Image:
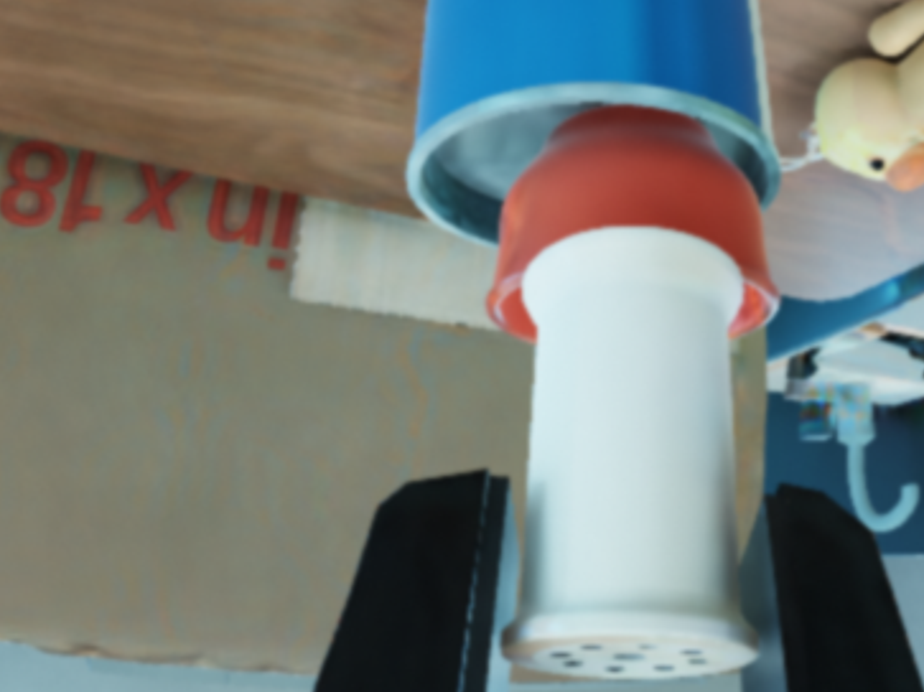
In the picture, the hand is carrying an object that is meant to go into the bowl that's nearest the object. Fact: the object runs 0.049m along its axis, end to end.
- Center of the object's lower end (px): [632, 288]
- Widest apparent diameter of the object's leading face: 220 px
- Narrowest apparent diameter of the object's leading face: 115 px
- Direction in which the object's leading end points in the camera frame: [0.04, -0.82, 0.56]
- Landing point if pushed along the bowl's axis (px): [632, 254]
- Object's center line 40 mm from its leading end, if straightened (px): [636, 593]
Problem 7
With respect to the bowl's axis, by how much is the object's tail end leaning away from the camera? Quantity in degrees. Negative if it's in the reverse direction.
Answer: -12
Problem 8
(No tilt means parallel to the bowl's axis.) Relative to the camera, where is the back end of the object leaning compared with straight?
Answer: Toward the camera
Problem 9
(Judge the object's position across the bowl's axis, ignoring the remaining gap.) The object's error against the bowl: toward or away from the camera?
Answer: Toward
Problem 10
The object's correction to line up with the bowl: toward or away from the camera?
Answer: Away
